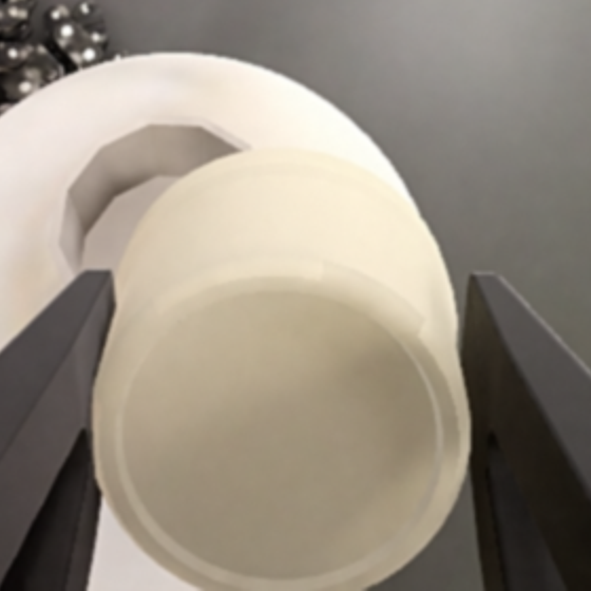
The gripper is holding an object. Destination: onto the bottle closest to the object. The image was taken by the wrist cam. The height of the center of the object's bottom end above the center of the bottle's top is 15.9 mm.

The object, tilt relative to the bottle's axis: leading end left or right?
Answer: Right
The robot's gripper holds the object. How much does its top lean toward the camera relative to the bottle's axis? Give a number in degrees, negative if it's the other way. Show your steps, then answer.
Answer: Leading end at [284, 304]
20 mm back along its center line: [280, 409]
If it were straight, that would be at [292, 253]
The difference has a component of 141.3 px toward the camera
At about 10.4 px/mm, that's 141.3 / 10.4 = 13.6 mm
Its top leans asin(13.6 / 20) = 43° that way, so its leading end points away from the camera
Final answer: 43
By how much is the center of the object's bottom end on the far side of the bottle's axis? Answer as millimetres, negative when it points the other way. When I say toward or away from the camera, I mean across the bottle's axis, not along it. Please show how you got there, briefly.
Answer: Leading end at [284, 304], bottle at [165, 219]
Gap along the axis ≈ 15.9 mm
Pushed straight on, it lands at [280, 335]
Its miss has a component of 126.9 px toward the camera
Scale that way ≈ 7.44 px/mm
Offset = 126.9 / 7.44 = 17.1 mm
Final answer: -17.1
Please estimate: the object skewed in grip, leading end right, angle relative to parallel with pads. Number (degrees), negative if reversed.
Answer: 0
